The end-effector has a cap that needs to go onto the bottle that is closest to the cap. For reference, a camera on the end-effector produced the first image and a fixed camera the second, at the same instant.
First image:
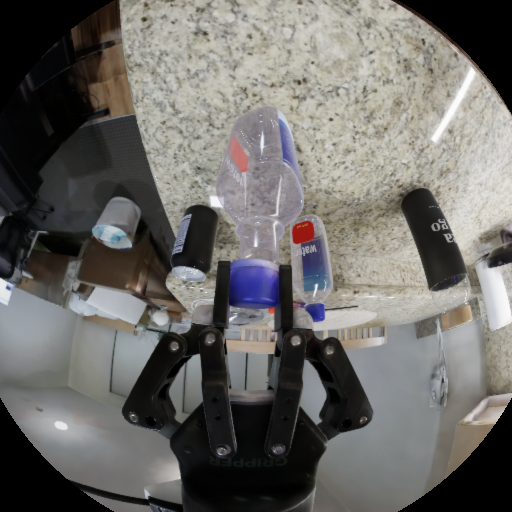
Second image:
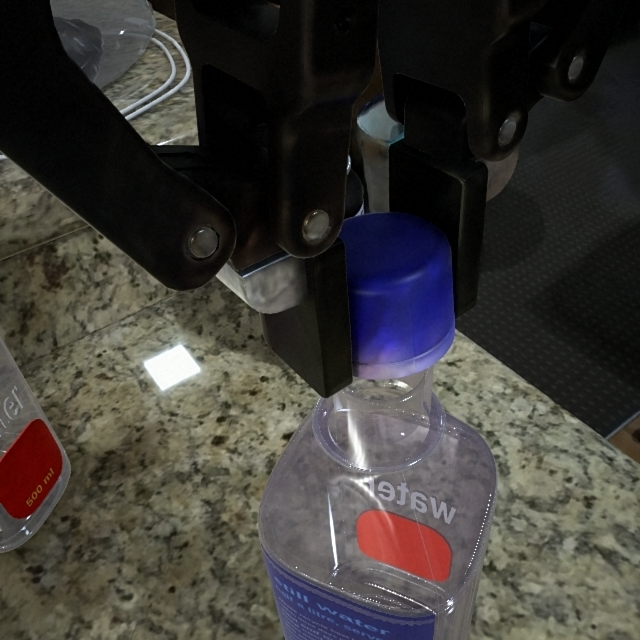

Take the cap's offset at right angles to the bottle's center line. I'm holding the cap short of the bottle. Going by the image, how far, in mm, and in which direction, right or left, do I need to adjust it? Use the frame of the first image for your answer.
3 mm, right

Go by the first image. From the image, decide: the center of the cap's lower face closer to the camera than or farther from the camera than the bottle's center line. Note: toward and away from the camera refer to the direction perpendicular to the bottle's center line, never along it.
farther

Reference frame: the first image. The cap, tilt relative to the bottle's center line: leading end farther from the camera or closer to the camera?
closer

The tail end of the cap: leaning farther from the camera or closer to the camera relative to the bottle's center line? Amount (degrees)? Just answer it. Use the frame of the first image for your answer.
farther, 6°

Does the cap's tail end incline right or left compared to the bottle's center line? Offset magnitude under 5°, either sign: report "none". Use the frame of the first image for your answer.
none

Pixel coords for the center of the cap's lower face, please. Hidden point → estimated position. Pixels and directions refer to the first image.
(253, 267)

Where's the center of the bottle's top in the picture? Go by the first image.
(258, 257)

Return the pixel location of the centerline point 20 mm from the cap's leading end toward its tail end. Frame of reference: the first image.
(252, 300)

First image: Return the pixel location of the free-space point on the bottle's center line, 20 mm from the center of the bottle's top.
(257, 287)

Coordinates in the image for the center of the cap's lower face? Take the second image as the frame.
(384, 332)

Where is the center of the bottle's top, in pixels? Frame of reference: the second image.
(377, 363)

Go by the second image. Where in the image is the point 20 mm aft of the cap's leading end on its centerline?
(376, 257)

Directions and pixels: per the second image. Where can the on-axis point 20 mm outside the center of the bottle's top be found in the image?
(376, 296)

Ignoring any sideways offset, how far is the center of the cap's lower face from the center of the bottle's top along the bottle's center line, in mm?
7 mm

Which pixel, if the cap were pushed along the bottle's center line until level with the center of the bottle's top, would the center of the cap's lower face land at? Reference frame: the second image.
(384, 355)

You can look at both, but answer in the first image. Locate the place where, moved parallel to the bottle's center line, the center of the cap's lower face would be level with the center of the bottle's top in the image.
(254, 257)
